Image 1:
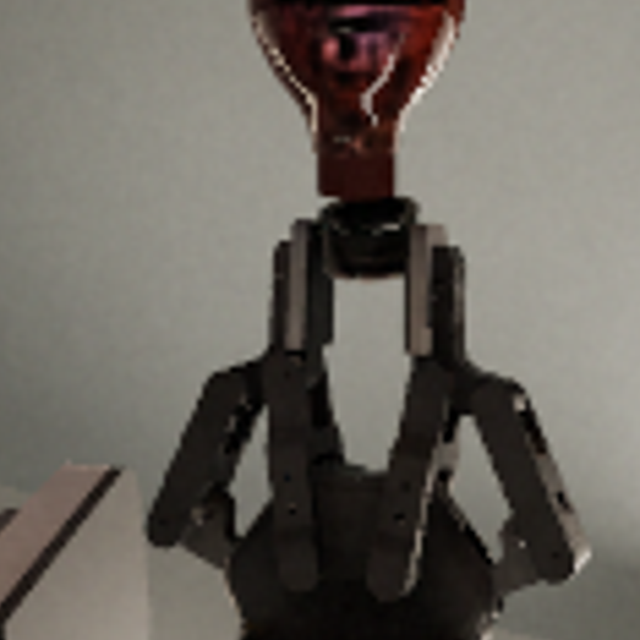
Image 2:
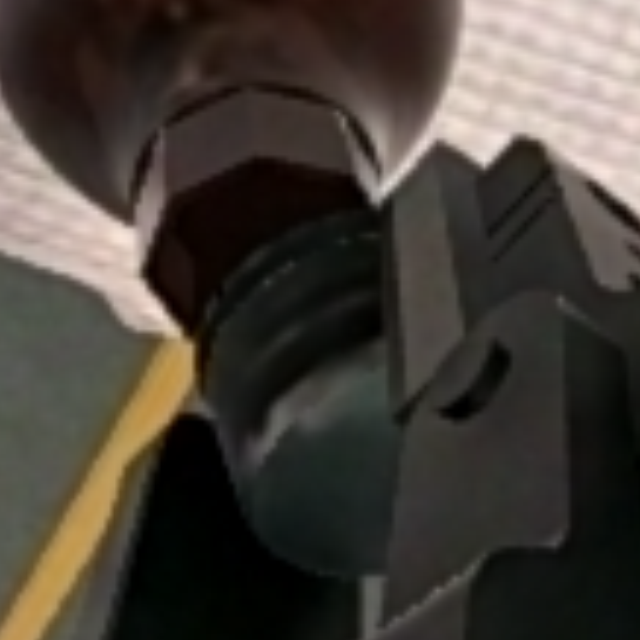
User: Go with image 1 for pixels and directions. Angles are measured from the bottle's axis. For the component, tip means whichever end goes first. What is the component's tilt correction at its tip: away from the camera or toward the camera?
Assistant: The tip needs 7° away from the camera.
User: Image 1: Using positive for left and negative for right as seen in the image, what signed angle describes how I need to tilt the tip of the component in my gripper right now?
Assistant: -5°
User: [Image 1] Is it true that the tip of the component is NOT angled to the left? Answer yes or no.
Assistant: no
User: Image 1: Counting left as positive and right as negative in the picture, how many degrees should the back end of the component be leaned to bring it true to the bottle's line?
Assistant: 5°
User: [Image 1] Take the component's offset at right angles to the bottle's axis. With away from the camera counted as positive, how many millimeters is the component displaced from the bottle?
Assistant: 7.2 mm
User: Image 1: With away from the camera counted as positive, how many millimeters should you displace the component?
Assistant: -7.2 mm
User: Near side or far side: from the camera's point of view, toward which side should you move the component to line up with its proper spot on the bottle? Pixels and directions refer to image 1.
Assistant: Near side
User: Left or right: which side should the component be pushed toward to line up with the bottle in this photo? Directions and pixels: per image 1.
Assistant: left
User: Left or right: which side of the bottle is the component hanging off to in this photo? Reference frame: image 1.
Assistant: right
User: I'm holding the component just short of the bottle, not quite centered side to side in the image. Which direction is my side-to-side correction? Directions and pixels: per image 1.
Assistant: Leftward.
